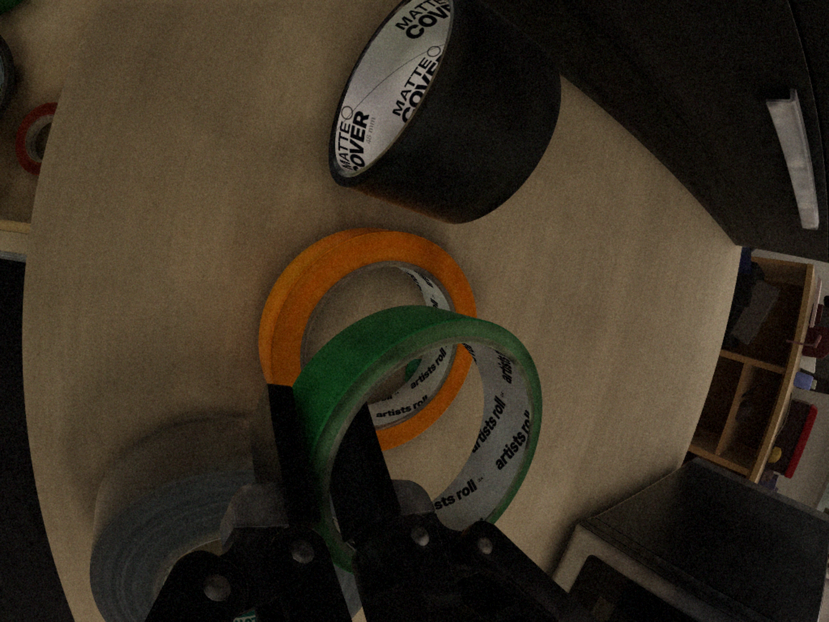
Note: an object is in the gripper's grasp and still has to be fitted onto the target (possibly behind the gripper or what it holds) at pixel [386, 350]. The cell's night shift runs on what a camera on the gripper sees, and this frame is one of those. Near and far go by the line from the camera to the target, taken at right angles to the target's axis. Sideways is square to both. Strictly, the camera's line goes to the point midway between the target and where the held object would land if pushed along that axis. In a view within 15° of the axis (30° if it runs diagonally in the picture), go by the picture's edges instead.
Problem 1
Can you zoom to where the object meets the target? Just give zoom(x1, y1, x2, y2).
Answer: zoom(70, 112, 580, 622)
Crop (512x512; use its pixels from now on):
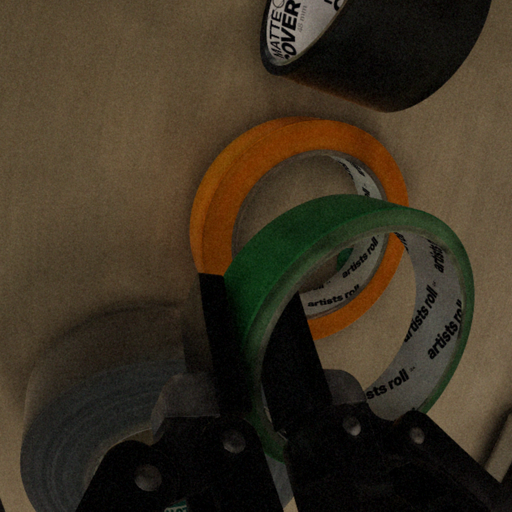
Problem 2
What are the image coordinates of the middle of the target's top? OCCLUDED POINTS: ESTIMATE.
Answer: (318, 239)
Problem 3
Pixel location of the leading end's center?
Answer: (333, 322)
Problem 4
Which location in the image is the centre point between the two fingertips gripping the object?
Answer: (239, 298)
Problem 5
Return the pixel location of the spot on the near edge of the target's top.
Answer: (229, 164)
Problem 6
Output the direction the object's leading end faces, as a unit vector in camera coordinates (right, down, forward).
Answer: [-0.56, -0.17, 0.81]
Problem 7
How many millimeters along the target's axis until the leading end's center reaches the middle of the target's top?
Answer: 48 mm
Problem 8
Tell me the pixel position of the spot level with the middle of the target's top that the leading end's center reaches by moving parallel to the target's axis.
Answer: (277, 273)
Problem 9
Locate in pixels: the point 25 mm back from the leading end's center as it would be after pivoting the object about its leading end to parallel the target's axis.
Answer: (374, 358)
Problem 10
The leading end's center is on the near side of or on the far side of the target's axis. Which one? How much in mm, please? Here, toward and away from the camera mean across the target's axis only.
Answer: near side, 6 mm
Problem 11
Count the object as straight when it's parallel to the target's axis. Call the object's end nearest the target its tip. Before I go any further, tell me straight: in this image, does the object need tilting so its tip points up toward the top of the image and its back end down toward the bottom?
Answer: Yes
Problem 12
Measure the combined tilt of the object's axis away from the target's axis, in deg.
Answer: 3°
